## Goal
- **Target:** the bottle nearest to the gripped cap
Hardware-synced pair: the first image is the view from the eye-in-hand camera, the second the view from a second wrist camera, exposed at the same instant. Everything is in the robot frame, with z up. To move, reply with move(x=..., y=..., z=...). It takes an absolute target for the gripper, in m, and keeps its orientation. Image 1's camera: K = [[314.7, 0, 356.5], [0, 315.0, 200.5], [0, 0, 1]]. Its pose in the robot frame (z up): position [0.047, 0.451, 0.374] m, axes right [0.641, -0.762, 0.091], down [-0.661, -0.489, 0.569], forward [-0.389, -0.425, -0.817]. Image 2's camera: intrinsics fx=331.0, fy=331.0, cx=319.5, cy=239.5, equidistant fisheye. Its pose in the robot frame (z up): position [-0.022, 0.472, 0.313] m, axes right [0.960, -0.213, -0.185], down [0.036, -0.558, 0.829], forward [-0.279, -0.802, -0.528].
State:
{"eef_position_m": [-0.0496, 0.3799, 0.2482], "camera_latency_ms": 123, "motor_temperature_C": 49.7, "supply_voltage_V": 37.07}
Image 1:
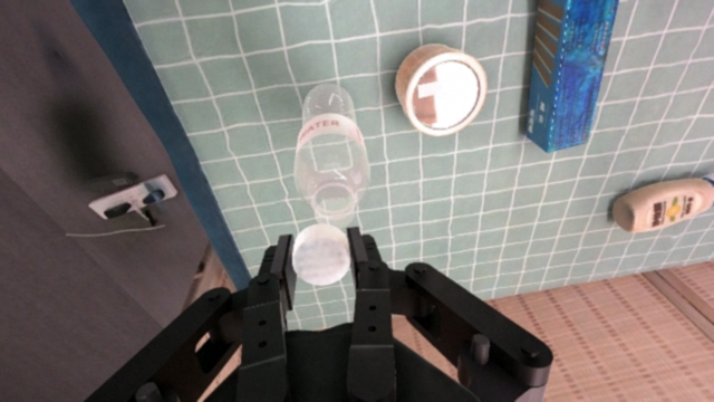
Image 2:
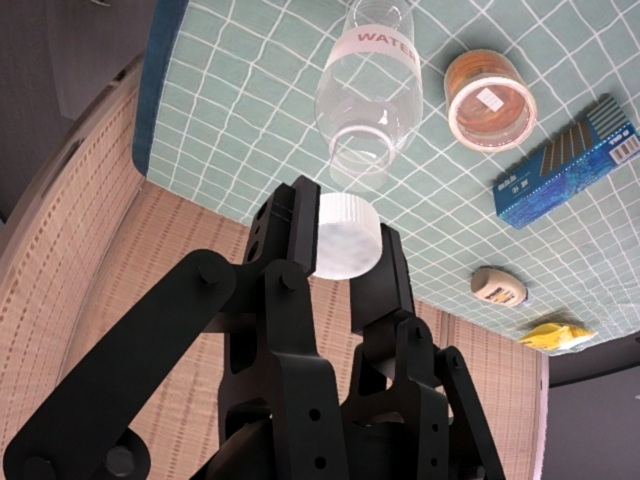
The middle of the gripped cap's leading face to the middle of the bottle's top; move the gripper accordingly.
move(x=-0.0468, y=0.3717, z=0.2135)
